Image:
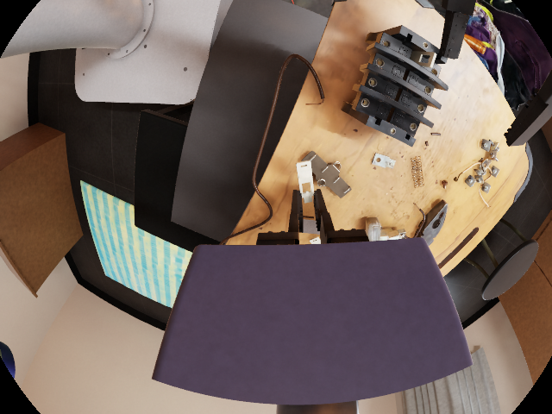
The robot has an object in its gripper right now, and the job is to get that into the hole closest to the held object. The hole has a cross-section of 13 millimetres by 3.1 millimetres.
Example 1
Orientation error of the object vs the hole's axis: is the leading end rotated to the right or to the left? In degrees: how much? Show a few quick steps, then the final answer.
Leading end at (308, 201)
30 mm back along its center line: (304, 171)
If it were straight, that would be at (312, 171)
The difference has a component of 8.2 px to the left
At about 1.2 px/mm, that's 8.2 / 1.2 = 6.8 mm
Its back end leans asin(6.8 / 30) = 13° that way, so its leading end points to the right
Final answer: 13° right
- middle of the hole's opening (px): (306, 216)
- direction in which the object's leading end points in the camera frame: [0.18, 0.82, 0.54]
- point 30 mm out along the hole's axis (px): (311, 188)
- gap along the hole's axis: 12.7 mm
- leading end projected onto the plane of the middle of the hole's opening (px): (306, 213)
